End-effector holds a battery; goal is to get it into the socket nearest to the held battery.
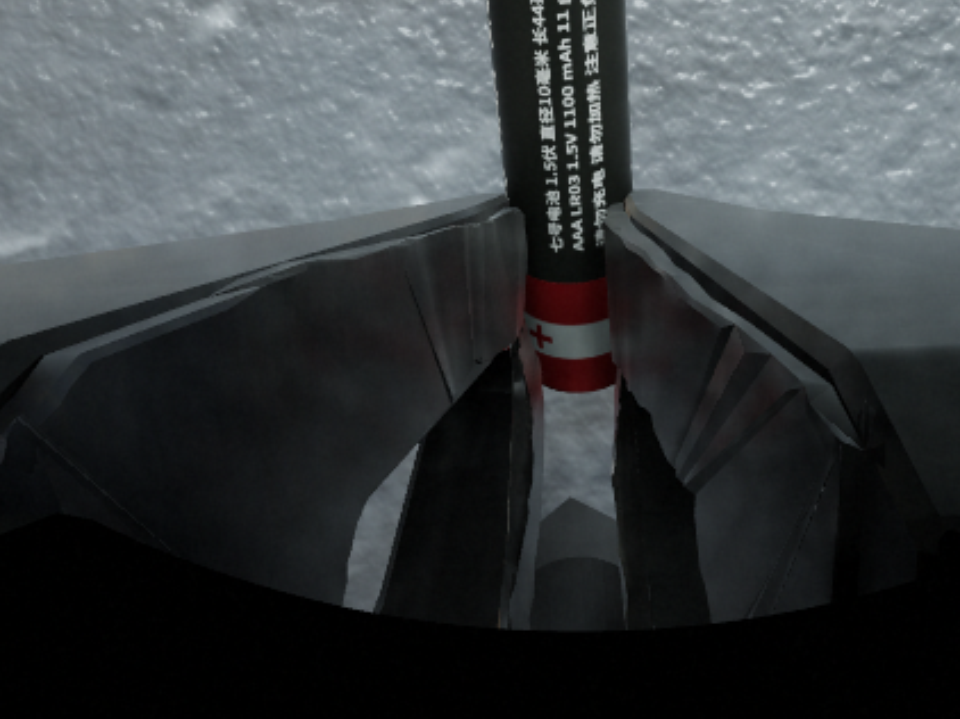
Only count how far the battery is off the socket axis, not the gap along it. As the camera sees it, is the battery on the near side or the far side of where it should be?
the near side
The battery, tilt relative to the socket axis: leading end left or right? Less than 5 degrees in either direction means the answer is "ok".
ok
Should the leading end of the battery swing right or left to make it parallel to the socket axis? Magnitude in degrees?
Left, 0.6 degrees
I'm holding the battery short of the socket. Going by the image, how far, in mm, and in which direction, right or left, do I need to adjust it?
1.9 mm, left
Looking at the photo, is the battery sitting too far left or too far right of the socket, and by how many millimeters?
Too far right, 1.9 mm
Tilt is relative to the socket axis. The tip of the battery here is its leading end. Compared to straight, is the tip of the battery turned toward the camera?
No
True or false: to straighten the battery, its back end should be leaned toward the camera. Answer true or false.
false
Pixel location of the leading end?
(581, 368)
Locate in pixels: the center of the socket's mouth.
(576, 600)
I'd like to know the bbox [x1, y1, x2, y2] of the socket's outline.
[513, 556, 638, 649]
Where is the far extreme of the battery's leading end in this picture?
(579, 333)
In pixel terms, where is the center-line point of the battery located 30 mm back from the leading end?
(559, 52)
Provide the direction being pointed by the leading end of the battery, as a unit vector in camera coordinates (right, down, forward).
[0.04, 0.88, 0.47]
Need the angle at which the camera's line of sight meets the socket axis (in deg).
46.7 degrees
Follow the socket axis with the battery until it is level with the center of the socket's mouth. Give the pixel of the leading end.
(596, 614)
